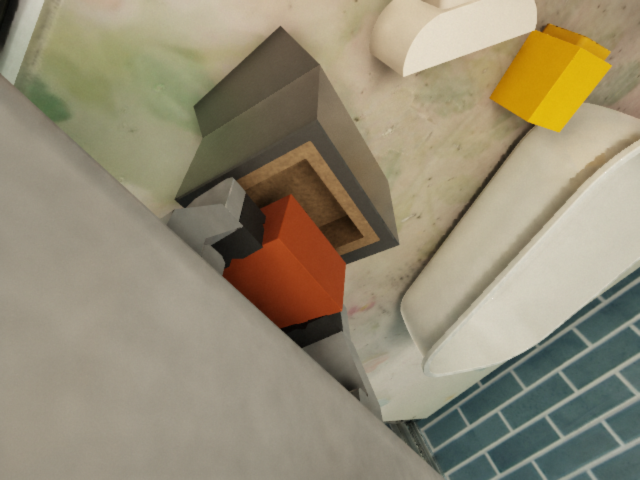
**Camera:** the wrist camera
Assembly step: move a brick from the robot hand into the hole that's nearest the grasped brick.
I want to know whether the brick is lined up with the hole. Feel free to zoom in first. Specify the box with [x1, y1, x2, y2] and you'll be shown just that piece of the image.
[80, 40, 410, 370]
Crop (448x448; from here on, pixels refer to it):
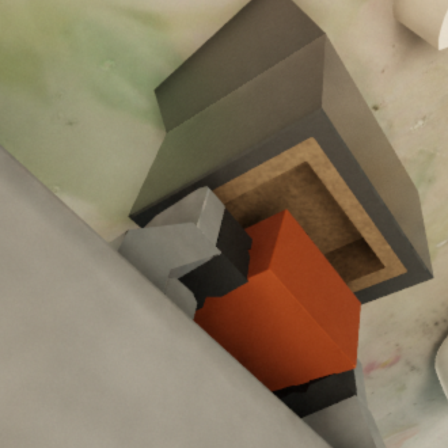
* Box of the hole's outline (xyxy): [176, 160, 385, 313]
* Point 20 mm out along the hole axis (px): x=277, y=312
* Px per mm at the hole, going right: 4.1
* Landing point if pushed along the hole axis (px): x=276, y=262
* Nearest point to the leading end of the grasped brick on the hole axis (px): x=283, y=254

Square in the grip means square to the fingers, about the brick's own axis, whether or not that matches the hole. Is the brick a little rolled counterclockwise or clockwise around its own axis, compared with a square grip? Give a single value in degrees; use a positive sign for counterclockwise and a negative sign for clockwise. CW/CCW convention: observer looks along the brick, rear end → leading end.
0
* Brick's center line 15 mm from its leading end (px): x=263, y=313
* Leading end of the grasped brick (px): x=275, y=268
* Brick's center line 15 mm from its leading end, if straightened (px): x=269, y=316

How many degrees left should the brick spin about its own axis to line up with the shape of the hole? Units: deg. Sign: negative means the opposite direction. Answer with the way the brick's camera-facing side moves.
-1
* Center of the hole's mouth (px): x=284, y=248
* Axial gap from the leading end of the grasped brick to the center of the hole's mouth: 2.0 mm

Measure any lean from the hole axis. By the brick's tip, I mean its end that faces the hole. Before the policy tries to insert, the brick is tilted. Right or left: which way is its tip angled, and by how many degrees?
Right, 6 degrees

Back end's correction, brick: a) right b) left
a

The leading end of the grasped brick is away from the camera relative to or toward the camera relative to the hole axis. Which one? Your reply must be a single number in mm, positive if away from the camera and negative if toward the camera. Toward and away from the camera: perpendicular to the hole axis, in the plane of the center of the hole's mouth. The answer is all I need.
5.2

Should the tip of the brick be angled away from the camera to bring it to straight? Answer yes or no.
no
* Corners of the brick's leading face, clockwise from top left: x=200, y=250, x=288, y=208, x=349, y=286, x=265, y=317
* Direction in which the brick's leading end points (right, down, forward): [0.11, -0.67, 0.74]
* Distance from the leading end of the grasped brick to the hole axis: 5.4 mm
